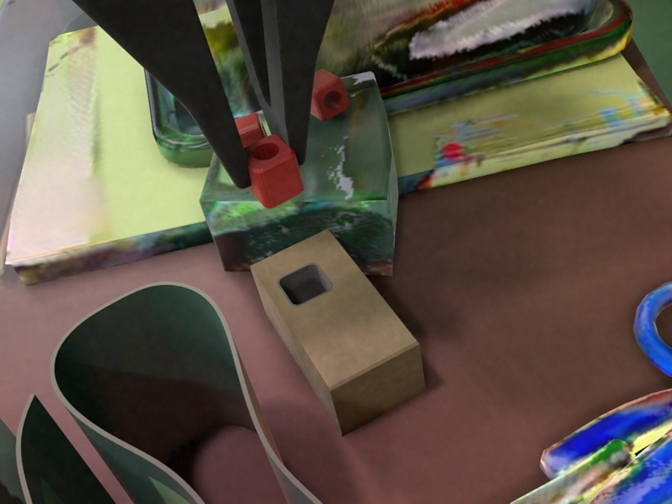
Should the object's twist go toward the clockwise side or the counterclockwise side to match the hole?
clockwise
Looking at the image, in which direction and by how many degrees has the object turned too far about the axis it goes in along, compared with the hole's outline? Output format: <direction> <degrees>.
counterclockwise 3
